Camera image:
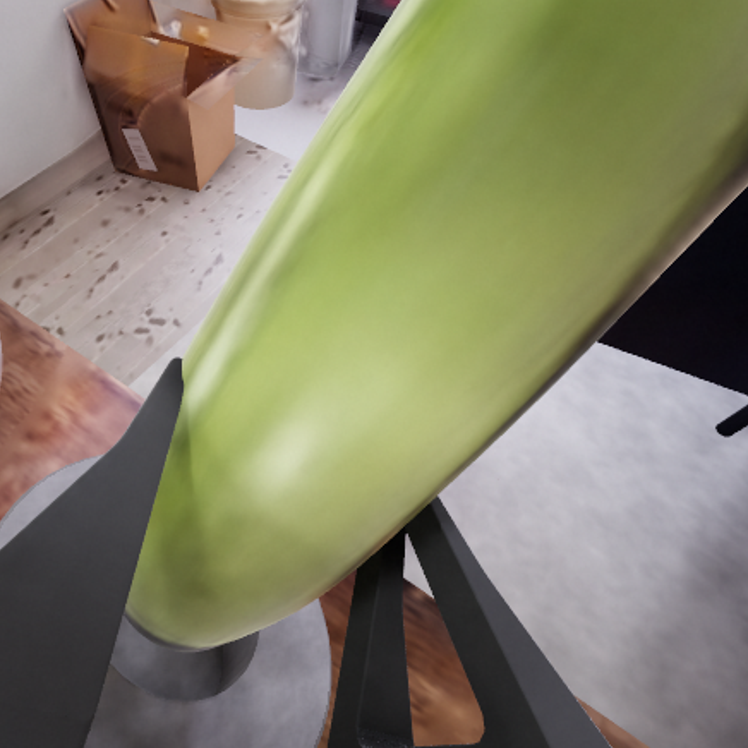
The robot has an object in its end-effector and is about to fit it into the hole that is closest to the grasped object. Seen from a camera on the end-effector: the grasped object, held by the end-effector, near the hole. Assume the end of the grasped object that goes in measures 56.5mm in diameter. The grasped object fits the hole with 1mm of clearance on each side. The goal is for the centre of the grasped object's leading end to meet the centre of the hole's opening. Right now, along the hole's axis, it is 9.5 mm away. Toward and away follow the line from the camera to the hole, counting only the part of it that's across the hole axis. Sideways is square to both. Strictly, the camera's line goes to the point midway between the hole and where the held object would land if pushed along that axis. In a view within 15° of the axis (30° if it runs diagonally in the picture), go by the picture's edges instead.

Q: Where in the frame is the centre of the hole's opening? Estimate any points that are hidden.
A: [178, 595]
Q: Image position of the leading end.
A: [180, 576]
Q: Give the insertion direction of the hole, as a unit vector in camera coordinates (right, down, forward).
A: [-0.51, 0.75, 0.43]
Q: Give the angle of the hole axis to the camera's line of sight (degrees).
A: 39
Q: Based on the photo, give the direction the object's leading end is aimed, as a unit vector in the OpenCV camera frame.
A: [-0.50, 0.74, 0.45]
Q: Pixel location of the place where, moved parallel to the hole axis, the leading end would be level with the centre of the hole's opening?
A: [166, 593]
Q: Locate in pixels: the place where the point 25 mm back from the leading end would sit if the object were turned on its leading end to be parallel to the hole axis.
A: [219, 526]
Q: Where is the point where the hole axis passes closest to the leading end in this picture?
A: [192, 578]
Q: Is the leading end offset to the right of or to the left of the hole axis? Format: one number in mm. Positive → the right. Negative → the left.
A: -3
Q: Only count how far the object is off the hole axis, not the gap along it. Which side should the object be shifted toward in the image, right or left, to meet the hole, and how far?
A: Right, 3 mm
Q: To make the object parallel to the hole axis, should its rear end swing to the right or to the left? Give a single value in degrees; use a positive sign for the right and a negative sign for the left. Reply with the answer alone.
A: 0
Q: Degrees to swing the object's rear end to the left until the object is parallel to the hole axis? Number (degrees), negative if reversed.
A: 0
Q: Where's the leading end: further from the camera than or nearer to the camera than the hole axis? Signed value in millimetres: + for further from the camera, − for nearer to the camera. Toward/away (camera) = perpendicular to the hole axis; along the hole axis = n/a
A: -2
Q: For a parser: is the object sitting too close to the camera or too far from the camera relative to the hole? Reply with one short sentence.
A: It is too close to the camera.
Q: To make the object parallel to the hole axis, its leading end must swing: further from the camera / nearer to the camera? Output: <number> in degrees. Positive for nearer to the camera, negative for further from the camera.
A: 2
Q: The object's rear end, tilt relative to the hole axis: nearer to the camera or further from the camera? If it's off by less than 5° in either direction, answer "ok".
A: ok
